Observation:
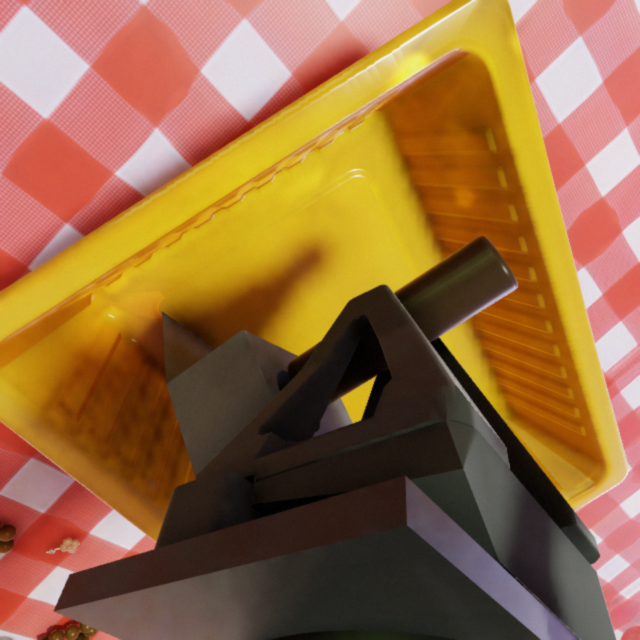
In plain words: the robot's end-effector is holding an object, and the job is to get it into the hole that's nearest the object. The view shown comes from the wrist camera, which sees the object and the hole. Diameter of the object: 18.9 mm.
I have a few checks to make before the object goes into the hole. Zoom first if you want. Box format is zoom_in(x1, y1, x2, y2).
zoom_in(190, 220, 460, 490)
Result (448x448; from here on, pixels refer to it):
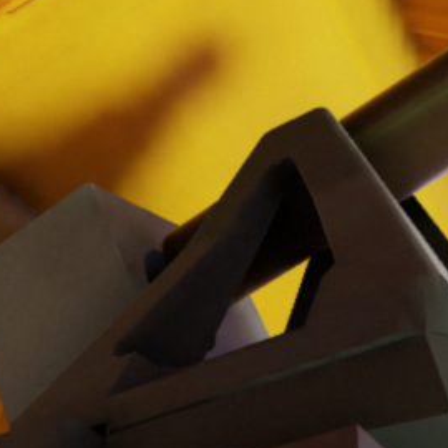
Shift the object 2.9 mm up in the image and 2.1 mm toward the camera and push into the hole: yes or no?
No. That move goes the wrong way. Tilt the object's tail end 2° away from the camera, pivoting on its leading end. Shift the object 2.9 mm down in the image and 2.1 mm toward the camera. Then slide it straight in.
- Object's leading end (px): (188, 276)
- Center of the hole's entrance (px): (181, 299)
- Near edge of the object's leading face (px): (173, 286)
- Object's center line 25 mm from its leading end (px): (291, 210)
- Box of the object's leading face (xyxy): [159, 236, 217, 318]
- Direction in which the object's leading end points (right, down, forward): [-0.80, 0.54, 0.27]
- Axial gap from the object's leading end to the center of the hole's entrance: 3.2 mm
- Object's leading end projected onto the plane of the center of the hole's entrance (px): (176, 284)
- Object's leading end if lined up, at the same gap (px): (193, 291)
